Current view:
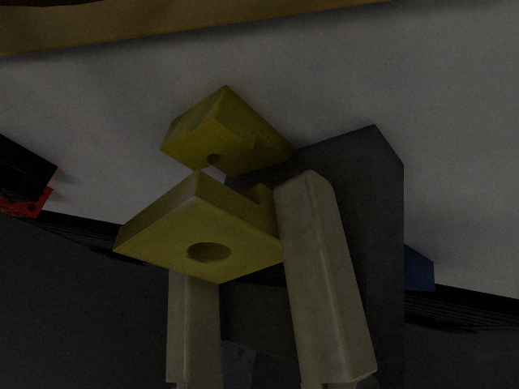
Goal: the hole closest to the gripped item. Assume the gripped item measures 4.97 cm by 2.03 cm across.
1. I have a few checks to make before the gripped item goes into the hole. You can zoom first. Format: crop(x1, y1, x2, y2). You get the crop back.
crop(150, 90, 440, 380)
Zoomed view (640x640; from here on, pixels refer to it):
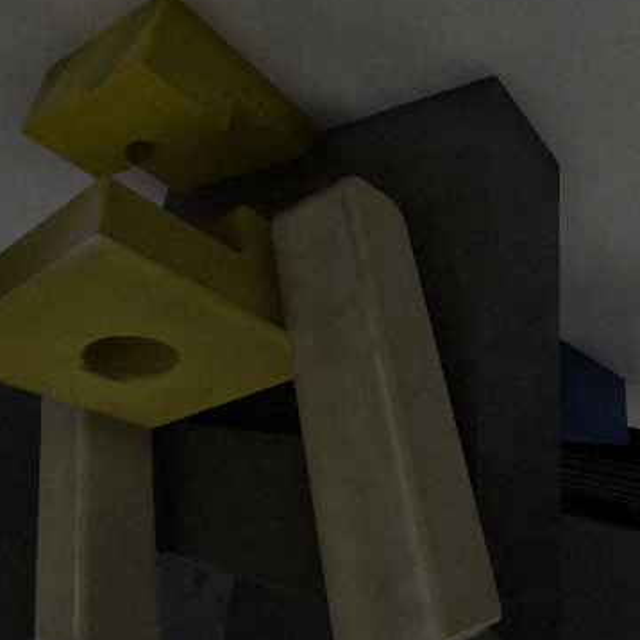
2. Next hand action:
Twist the gripped item 17° clockwise, as seen from its back end. Move the gripped item 3 mm toward the bottom of the picture. Then slide it straight in.
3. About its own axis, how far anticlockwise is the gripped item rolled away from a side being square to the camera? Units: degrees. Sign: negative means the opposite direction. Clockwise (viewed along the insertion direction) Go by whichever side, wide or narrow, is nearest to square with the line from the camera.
35
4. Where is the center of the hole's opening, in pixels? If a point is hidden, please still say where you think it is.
(270, 380)
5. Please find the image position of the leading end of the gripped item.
(236, 351)
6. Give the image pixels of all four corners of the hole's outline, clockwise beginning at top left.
(203, 336), (379, 329), (365, 443), (182, 423)
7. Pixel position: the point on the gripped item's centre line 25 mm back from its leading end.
(139, 307)
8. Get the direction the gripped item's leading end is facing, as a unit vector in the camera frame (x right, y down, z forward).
[0.68, 0.43, 0.59]
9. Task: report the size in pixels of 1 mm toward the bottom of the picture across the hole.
4.8
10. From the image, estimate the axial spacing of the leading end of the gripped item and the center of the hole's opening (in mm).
13 mm
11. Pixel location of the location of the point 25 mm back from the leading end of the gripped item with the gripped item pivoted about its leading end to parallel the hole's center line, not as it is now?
(140, 306)
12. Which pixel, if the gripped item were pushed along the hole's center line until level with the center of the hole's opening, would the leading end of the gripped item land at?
(275, 369)
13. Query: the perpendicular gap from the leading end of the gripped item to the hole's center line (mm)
3 mm
